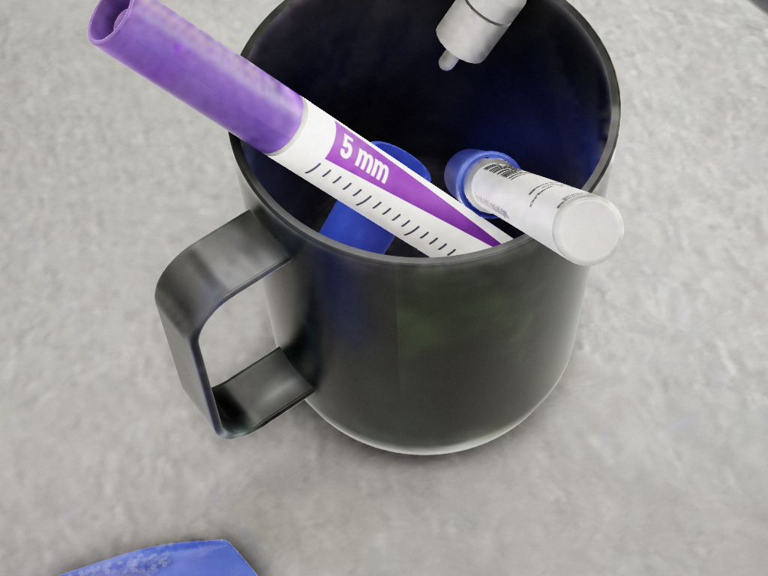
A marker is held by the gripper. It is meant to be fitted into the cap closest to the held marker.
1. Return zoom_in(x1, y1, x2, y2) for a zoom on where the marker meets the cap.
zoom_in(230, 0, 550, 320)
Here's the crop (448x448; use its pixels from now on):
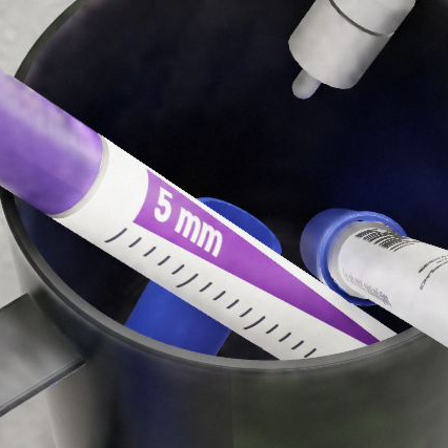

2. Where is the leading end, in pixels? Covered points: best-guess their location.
[297, 95]

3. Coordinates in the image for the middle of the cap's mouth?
[237, 226]

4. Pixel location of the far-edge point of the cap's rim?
[245, 213]

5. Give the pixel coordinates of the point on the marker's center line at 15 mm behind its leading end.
[347, 27]

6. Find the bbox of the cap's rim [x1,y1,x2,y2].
[199, 200, 275, 252]

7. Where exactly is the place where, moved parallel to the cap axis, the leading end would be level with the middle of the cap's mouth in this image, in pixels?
[228, 211]

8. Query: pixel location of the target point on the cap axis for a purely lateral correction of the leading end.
[307, 109]

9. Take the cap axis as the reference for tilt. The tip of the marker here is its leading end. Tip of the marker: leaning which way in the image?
Left

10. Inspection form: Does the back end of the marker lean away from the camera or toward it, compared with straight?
The back end leans 12° toward the camera.

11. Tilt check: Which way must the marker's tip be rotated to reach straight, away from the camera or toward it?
The tip must be rotated 12° toward the camera.

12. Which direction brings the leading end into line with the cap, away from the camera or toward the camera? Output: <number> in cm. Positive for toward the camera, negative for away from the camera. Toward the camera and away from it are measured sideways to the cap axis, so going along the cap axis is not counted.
0.38

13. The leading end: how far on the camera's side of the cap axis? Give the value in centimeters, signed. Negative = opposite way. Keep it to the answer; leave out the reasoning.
-0.38

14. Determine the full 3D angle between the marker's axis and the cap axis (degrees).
13°
